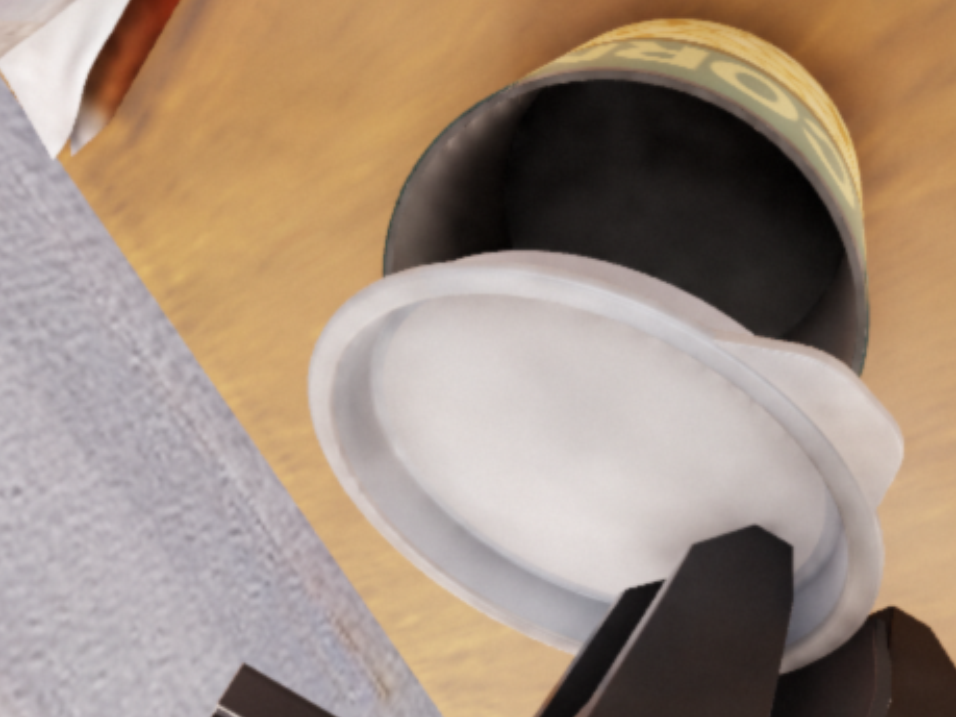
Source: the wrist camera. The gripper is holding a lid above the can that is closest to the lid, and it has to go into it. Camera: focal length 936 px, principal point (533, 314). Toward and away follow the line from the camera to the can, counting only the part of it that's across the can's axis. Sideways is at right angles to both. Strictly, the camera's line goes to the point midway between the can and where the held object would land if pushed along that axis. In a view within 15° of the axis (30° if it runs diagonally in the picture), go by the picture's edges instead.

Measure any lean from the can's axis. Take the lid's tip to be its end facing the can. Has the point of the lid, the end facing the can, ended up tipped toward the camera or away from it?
Toward the camera
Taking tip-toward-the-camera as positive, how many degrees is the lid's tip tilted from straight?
19 degrees
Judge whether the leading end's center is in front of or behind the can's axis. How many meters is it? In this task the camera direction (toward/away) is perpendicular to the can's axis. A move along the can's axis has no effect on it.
behind, 0.0079 m
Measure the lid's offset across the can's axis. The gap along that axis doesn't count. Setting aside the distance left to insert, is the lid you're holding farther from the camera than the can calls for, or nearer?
Farther
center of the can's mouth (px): (608, 318)
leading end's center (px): (592, 451)
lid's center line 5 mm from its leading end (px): (577, 483)
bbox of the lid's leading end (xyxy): [370, 248, 853, 606]
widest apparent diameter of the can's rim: 476 px
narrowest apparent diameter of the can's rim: 426 px
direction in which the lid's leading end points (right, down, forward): [0.38, -0.63, 0.67]
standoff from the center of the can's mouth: 0.0176 m
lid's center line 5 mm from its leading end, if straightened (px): (582, 474)
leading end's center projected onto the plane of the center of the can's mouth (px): (622, 384)
